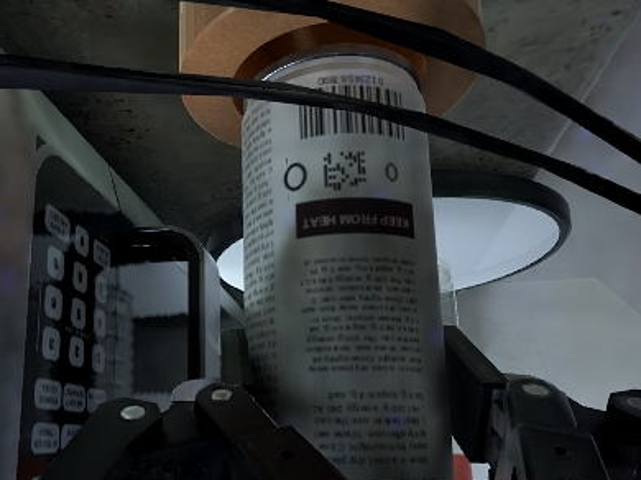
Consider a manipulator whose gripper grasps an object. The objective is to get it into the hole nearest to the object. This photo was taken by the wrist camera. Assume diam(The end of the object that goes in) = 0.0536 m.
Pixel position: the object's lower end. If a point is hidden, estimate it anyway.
(329,99)

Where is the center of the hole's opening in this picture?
(326,88)

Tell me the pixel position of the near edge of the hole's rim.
(322,22)

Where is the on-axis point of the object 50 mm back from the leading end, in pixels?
(336,257)

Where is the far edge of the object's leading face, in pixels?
(331,140)

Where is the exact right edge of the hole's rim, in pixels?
(425,76)

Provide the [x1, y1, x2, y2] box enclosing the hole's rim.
[231, 21, 426, 137]

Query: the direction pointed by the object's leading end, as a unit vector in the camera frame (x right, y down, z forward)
[0.00, -0.98, 0.19]

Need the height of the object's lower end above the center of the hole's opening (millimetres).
2 mm

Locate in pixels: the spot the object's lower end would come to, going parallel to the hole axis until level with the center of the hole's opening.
(329,94)

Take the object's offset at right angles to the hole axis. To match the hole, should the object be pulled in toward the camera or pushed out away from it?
Pulled in

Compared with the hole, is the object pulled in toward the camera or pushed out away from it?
Pushed out

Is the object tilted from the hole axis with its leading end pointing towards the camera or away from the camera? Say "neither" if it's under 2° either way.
neither

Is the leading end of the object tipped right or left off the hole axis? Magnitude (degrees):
Right, 0.5°

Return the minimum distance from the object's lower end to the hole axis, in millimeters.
3 mm
